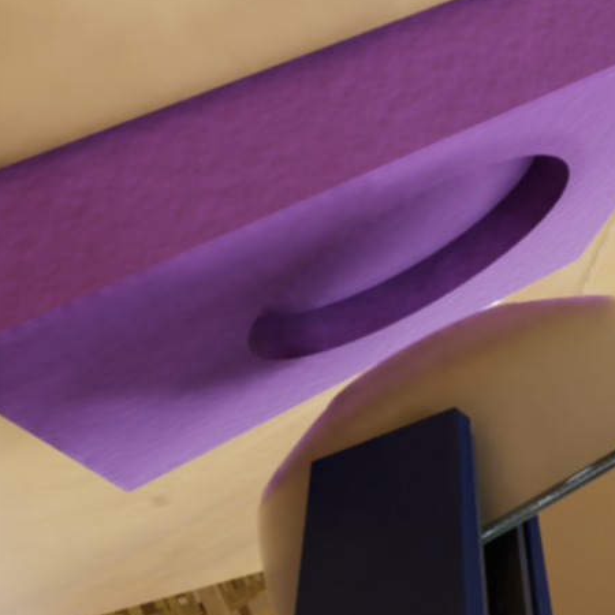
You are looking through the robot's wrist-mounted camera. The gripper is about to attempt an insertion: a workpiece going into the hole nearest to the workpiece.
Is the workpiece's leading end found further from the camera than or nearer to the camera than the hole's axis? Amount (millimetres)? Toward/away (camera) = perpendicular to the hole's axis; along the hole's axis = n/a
21 mm nearer
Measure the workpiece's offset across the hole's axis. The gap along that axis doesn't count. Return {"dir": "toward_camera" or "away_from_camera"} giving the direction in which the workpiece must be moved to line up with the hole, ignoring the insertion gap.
{"dir": "away_from_camera"}
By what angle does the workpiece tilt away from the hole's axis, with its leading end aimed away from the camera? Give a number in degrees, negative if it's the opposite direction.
0
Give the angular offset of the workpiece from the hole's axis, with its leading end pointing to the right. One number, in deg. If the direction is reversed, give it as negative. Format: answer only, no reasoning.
1
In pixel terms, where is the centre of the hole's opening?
(416, 265)
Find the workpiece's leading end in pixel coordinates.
(427, 360)
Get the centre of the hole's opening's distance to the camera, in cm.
19.6 cm
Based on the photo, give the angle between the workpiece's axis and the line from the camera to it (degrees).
80
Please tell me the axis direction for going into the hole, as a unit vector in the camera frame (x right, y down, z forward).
[-0.49, -0.81, 0.33]
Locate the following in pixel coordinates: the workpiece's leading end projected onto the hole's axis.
(468, 355)
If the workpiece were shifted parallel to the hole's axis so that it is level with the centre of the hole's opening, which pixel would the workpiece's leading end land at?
(369, 259)
